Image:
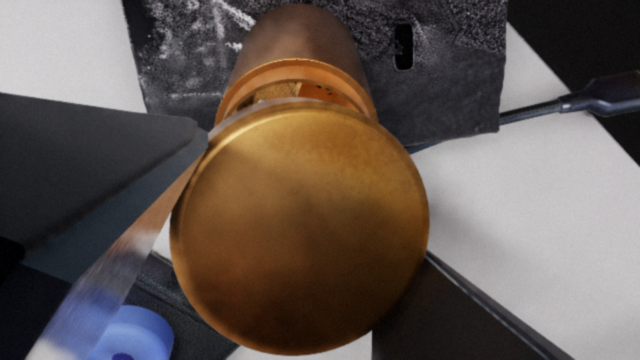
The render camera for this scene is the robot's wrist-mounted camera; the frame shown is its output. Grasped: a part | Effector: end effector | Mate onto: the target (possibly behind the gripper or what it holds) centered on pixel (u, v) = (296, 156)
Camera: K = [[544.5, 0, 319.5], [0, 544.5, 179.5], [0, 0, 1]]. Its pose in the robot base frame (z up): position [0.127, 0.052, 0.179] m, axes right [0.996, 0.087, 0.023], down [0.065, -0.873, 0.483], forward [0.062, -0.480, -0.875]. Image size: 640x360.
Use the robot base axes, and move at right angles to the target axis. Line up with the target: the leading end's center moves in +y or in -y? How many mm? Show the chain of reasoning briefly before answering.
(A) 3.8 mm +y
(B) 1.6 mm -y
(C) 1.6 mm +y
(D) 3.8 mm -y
Move right ≈ 0.1 mm, along [1.00, 0.04, 0.00]
Move away from the camera ≈ 3.8 mm, along [0.04, -1.00, 0.00]
y: 0.1 × 0.04 + 3.8 × -1.0 = -3.8 mm
Answer: D

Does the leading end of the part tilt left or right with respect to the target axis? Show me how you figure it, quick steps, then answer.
Leading end at [294, 215]
10 mm back along its center line: [306, 235]
If it were straight, that would be at [292, 257]
The difference has a component of 13.5 px right
At about 7.94 px/mm, that's 13.5 / 7.94 = 1.7 mm
Its back end leans asin(1.7 / 10) = 10° that way, so its leading end points left
Answer: Left

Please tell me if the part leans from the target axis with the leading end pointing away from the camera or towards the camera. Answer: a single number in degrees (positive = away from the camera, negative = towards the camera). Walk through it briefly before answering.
Leading end at [294, 215]
10 mm back along its center line: [306, 235]
If it were straight, that would be at [292, 257]
The difference has a component of 19.3 px towards the camera
At about 6.48 px/mm, that's 19.3 / 6.48 = 3.0 mm
Its back end leans asin(3.0 / 10) = 17° that way, so its leading end points away from the camera
Answer: 17

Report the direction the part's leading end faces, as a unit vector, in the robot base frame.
[-0.16, -0.30, -0.94]

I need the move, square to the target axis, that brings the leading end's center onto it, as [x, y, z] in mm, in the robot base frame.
[0.3, -3.8, 0.0]

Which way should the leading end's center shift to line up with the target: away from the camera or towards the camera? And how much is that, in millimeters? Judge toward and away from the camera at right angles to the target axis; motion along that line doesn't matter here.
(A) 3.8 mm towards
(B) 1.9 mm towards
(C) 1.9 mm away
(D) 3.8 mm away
D

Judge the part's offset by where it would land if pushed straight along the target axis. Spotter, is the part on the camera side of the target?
Yes

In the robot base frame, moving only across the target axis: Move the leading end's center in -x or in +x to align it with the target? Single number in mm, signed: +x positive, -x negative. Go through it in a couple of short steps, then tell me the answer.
Move right ≈ 0.1 mm, along [1.00, 0.04, 0.00]
Move away from the camera ≈ 3.8 mm, along [0.04, -1.00, 0.00]
x: 0.1 × 1.0 + 3.8 × 0.04 = 0.3 mm
Answer: 0.3

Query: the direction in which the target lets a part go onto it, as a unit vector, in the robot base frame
[0.00, 0.00, -1.00]
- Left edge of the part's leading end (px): [173, 216]
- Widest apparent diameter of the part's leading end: 234 px
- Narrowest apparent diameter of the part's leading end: 222 px
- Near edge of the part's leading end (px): [291, 97]
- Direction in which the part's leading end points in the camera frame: [-0.21, -0.20, 0.96]
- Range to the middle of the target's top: 10.3 cm
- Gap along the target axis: 26.6 mm
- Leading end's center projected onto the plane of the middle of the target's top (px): [296, 137]
